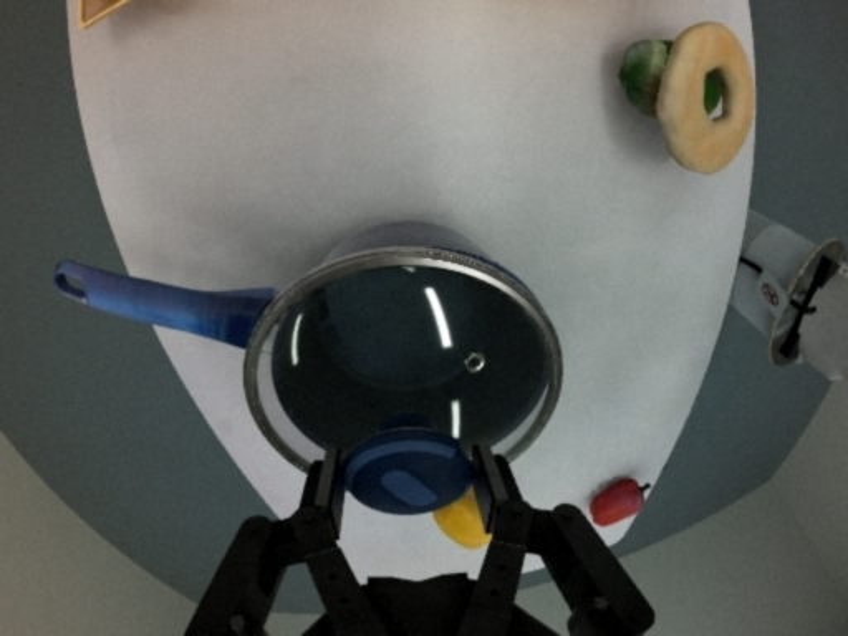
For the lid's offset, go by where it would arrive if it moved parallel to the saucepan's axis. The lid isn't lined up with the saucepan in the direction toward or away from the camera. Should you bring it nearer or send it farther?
Farther
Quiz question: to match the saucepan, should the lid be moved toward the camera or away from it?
Away from it
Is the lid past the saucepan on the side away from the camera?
No
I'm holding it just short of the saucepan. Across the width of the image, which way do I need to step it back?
To the right.
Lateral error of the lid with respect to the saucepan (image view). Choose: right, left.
Left
